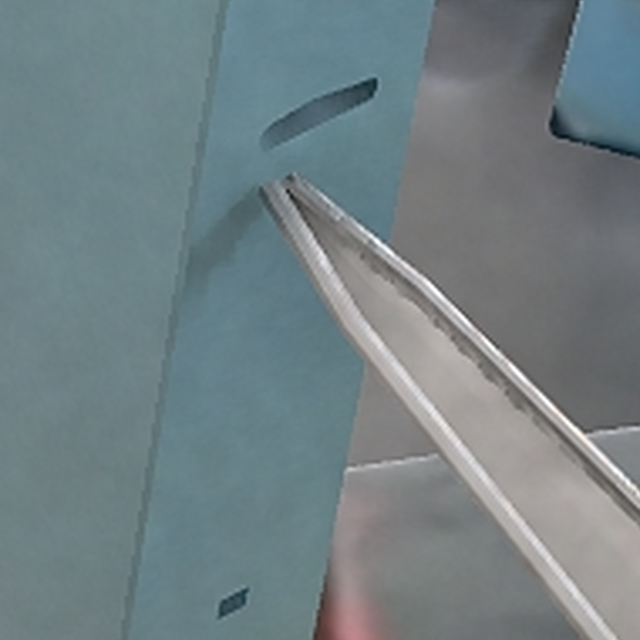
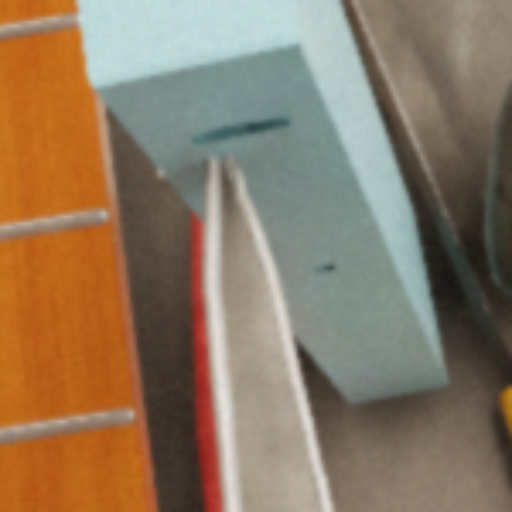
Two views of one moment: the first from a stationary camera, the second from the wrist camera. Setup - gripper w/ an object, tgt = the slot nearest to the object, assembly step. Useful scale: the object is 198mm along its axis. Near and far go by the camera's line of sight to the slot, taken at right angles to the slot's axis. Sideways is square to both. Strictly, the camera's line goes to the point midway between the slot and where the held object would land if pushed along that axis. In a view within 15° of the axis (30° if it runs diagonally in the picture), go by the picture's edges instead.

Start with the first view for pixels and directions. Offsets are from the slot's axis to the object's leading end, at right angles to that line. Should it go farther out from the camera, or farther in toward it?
Farther in toward the camera, 3.0 mm.
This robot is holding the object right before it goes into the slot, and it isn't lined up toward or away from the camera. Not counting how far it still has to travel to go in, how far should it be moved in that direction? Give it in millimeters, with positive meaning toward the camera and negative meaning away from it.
+3.0 mm
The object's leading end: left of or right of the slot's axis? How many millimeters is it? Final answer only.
4.6 mm left
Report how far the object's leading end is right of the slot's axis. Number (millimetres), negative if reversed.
-4.6
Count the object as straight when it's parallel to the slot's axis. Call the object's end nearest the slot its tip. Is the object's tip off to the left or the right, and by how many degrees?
The left, 3°
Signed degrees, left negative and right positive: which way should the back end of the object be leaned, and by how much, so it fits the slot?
-3°
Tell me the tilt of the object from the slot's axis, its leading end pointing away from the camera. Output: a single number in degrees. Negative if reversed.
+5
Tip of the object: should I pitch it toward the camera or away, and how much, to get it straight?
Toward, 5°
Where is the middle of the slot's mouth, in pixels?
(319, 110)
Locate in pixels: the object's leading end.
(276, 183)
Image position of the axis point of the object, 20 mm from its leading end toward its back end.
(476, 406)
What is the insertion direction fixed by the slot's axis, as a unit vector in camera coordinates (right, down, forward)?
[-0.55, -0.72, 0.42]
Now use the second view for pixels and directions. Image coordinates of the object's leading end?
(219, 158)
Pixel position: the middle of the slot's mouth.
(240, 130)
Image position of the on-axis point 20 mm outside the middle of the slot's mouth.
(281, 368)
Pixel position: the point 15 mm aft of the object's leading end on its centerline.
(246, 325)
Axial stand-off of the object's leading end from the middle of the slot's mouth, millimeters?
0.5 mm
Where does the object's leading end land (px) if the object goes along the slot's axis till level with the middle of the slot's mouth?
(218, 153)
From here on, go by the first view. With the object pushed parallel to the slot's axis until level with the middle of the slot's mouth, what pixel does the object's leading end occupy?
(272, 178)
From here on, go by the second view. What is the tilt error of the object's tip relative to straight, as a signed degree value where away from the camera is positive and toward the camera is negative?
+6°
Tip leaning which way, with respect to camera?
Away from the camera.
